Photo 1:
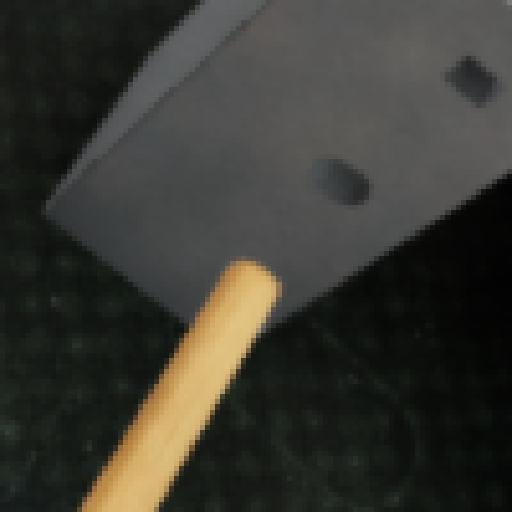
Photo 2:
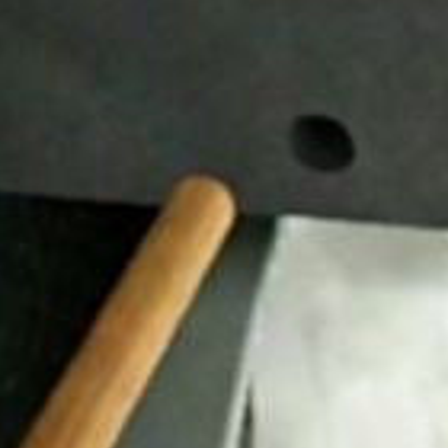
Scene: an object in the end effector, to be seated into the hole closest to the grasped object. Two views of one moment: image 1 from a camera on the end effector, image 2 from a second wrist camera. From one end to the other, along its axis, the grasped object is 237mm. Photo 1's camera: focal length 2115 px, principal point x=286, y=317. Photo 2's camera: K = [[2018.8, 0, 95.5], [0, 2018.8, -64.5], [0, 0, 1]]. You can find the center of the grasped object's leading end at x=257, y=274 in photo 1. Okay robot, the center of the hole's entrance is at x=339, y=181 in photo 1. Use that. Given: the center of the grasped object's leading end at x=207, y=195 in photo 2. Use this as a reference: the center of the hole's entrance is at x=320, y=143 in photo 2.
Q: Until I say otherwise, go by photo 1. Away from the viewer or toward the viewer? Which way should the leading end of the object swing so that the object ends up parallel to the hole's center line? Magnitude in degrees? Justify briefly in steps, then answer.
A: Leading end at x=257, y=274
10 mm back along its center line: x=209, y=354
If it were straight, that would be at x=208, y=354
The difference has a component of 0.2 px toward the viewer
At about 5.29 px/mm, that's 0.2 / 5.29 = 0.0 mm
Its rear end leans asin(0.0 / 10) = 0° that way
Answer: 0°
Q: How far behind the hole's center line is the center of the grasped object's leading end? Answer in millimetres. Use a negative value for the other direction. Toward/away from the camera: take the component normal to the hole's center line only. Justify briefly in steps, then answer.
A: Photo 1: leading end at x=257, y=274, hole at x=339, y=181
Photo 2: leading end at x=207, y=195, hole at x=320, y=143
Let g be the gap along the axis, d the offset away from photo 1's camera, and s the offset to the right in photo 1
s ≈ -2.1 mm
In photo 1 it looks 11.5 mm out along the axis: 0.82 g + 0.57 d = 11.5
In photo 2 it looks -6.5 mm across the axis (right is positive): -0.71 d + 0.7 s = -6.5
Solving: g = 9.1 mm, d = 7.1 mm
Answer: 7.1
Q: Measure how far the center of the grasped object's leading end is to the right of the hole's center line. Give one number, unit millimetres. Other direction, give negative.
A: -2.1
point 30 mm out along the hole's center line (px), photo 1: x=192, y=426
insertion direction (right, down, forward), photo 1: [0.44, -0.74, 0.51]
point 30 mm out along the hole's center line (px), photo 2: x=200, y=370
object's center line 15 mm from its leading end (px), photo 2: x=143, y=308
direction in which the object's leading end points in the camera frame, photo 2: [0.39, -0.51, 0.76]
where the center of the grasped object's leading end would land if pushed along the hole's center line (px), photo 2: x=243, y=134
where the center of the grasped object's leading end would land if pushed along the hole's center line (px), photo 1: x=298, y=206
